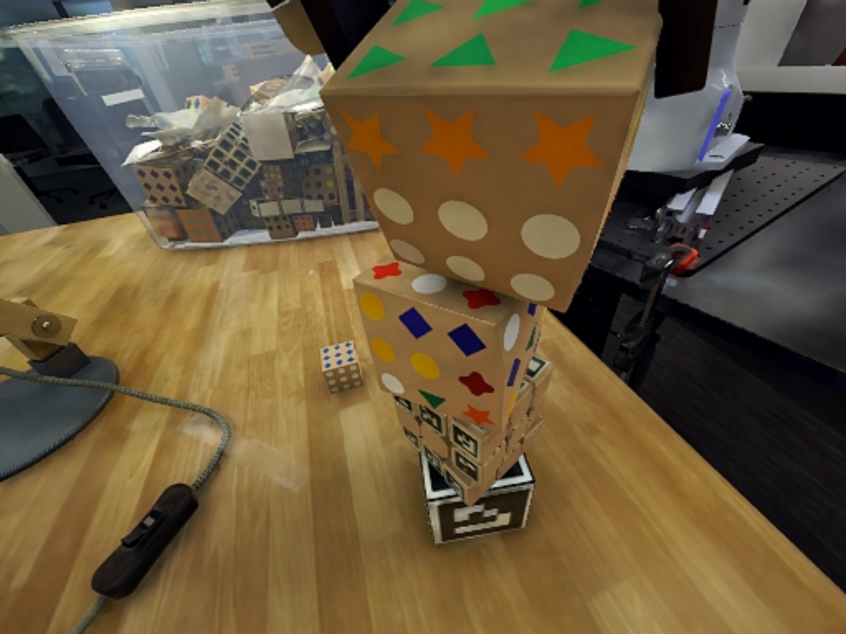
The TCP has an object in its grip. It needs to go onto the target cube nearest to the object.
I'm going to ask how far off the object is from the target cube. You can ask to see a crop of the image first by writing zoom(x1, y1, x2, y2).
zoom(330, 0, 810, 480)
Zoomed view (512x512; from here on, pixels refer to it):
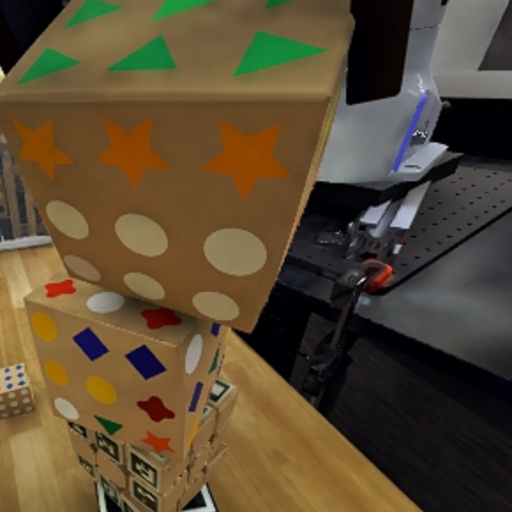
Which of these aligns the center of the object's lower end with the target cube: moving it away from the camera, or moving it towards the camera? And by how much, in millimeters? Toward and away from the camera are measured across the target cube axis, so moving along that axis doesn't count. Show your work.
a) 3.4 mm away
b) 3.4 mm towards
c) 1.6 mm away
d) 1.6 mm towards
Lower end at (188, 234), target cube at (136, 275)
Gap along the axis ≈ 15.5 mm
Pushed straight on, it lands at (186, 279)
Its miss has a component of 4.9 px towards the camera
Scale that way ≈ 1.46 px/mm
Offset = 4.9 / 1.46 = 3.4 mm
Final answer: a
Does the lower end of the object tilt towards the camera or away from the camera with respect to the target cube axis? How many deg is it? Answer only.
Away, 22°
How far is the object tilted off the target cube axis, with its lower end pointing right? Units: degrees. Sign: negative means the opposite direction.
5
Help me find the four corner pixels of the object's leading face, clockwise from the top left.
(145, 164), (313, 188), (252, 336), (68, 279)
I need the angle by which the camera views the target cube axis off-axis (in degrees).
61°
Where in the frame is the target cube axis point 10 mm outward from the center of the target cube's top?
(135, 248)
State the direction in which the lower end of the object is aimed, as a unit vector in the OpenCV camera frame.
[0.22, 0.50, 0.84]
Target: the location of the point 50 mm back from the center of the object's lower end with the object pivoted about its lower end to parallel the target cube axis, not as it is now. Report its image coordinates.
(202, 19)
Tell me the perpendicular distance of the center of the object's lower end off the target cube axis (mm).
16.9 mm
